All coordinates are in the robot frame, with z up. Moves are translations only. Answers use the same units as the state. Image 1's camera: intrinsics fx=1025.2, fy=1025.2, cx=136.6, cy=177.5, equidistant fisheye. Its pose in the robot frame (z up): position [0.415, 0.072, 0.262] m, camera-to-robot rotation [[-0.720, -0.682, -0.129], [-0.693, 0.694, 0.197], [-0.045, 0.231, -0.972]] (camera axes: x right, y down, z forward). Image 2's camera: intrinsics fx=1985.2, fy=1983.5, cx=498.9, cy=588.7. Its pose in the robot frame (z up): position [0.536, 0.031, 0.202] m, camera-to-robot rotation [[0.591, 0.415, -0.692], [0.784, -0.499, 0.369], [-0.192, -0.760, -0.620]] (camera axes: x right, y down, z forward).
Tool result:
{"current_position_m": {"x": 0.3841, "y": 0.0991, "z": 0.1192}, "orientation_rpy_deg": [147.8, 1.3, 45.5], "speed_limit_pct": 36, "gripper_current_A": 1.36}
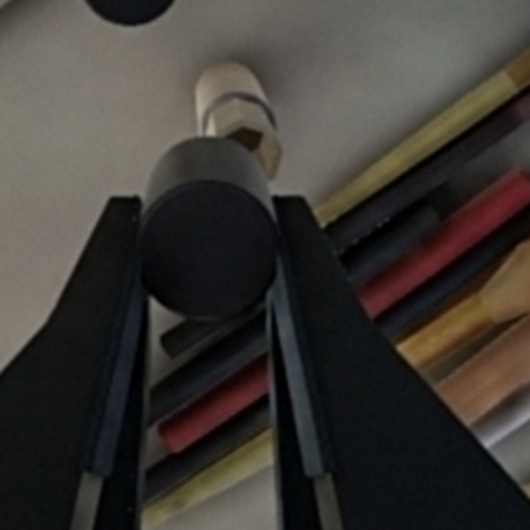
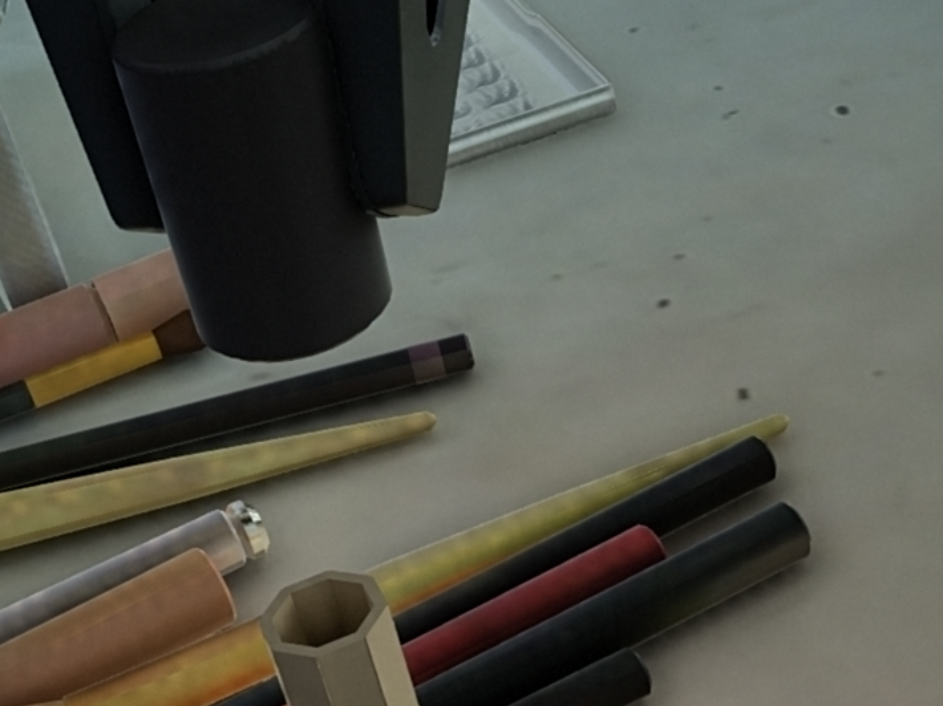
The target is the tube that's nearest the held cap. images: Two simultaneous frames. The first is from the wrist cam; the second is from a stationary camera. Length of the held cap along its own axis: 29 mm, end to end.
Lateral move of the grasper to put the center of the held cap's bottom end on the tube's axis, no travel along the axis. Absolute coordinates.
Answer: {"x": 0.3768, "y": 0.0952, "z": 0.1192}
